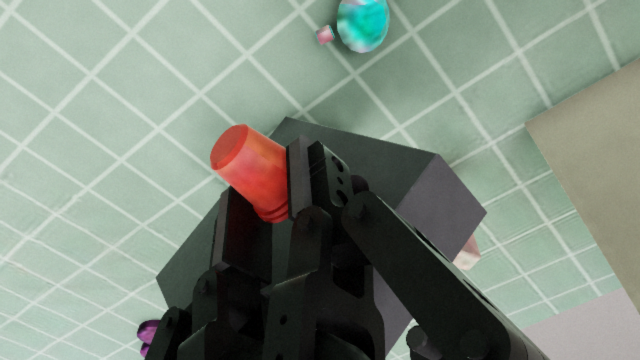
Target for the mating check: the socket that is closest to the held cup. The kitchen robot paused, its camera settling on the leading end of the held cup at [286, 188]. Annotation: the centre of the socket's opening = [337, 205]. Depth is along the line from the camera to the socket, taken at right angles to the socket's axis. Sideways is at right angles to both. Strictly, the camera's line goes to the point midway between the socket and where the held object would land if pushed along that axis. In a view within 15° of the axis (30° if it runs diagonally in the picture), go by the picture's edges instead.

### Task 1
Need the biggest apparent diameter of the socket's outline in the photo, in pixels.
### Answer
75

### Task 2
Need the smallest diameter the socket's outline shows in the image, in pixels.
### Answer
43

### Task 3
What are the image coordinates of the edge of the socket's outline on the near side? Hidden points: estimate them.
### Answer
[355, 219]

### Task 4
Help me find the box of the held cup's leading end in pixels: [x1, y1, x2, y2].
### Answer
[259, 156, 316, 223]

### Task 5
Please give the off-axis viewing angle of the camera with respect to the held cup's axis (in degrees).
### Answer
58

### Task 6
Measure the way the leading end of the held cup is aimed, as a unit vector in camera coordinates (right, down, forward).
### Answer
[0.64, 0.51, 0.57]

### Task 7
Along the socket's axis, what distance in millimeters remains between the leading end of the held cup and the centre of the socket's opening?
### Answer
22 mm

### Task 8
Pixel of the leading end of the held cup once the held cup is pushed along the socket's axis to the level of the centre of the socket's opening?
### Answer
[322, 219]

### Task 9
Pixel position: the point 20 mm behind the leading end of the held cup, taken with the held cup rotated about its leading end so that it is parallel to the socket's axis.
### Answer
[250, 157]

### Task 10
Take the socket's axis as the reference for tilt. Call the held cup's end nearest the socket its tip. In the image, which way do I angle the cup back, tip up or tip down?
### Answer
Tip down

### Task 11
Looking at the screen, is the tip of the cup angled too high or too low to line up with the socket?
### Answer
Too high

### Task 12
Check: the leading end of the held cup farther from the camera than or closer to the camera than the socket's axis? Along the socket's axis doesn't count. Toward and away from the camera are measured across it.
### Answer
Farther

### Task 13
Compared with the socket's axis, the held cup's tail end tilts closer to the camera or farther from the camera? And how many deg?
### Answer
4° closer

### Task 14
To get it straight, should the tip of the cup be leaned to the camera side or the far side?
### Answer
Lean it 4° to the camera side.
